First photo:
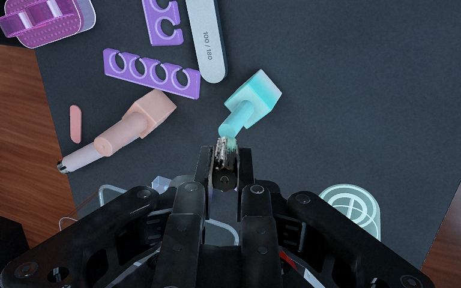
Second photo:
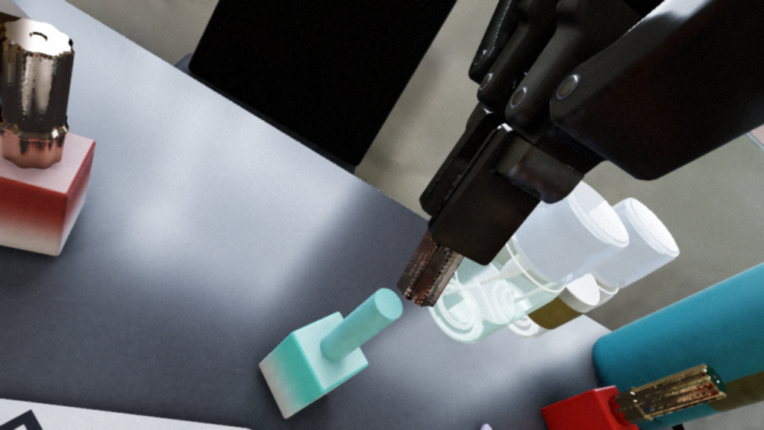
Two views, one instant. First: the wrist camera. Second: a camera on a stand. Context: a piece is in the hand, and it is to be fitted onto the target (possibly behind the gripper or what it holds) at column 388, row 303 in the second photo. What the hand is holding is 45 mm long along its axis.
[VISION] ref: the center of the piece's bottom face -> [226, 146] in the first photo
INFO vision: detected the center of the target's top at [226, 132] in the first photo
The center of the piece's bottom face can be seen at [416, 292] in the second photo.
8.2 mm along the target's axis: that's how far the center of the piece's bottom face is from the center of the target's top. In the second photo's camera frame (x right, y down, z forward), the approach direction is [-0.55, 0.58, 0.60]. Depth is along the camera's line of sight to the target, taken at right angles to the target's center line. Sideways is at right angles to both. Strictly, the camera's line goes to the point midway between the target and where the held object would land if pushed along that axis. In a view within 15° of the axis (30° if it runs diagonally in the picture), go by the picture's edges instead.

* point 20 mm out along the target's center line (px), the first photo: [214, 147]
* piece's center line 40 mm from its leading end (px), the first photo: [224, 175]
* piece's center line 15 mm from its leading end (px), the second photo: [436, 258]
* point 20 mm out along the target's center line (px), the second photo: [423, 275]
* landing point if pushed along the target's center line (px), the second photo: [402, 302]
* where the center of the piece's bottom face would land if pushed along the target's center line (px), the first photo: [231, 140]
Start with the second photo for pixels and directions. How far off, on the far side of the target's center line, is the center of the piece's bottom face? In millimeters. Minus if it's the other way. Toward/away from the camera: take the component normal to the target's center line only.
6
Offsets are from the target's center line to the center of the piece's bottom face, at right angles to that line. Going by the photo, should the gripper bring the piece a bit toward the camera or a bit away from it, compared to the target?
A bit toward the camera, 6 mm.
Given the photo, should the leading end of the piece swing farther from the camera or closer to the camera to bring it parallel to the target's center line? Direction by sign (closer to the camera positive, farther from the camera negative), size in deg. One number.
-10
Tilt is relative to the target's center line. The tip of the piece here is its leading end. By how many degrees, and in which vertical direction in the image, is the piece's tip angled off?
18° down
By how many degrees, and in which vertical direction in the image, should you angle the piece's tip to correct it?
18° up
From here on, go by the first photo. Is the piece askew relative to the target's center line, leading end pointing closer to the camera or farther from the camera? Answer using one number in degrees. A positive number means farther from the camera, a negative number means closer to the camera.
18
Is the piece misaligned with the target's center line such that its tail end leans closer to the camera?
yes
